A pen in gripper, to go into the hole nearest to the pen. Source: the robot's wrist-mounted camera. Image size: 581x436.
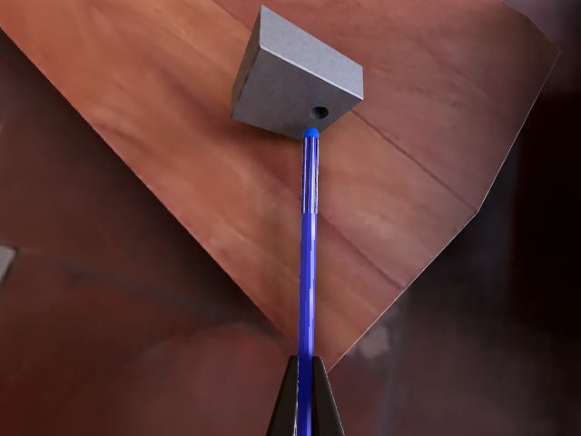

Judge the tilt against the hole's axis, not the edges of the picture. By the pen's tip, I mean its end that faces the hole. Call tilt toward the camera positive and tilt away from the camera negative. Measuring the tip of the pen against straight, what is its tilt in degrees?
+5°
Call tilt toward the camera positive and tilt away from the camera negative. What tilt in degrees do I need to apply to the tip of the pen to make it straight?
-5°
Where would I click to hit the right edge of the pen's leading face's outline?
(318, 130)
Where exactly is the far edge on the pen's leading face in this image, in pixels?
(311, 134)
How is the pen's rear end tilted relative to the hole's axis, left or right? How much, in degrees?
left, 1 degree
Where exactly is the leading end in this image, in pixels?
(311, 130)
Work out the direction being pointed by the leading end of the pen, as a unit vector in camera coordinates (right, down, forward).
[0.03, -1.00, 0.07]
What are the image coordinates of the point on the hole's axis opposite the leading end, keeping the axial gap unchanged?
(318, 123)
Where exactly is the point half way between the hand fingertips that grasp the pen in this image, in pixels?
(305, 362)
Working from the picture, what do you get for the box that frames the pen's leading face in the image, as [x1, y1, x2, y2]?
[303, 126, 318, 134]
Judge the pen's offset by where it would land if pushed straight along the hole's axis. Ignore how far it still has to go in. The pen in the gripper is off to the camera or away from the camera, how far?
Away from the camera, 5 mm.
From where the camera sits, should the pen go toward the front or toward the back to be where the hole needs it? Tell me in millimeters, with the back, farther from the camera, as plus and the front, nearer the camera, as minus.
-5 mm
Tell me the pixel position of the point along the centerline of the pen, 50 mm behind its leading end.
(308, 244)
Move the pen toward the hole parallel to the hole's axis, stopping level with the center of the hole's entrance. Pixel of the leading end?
(311, 120)
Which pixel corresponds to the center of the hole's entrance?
(318, 113)
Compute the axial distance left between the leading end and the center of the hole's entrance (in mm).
5 mm
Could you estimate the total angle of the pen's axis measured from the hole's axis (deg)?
5 degrees
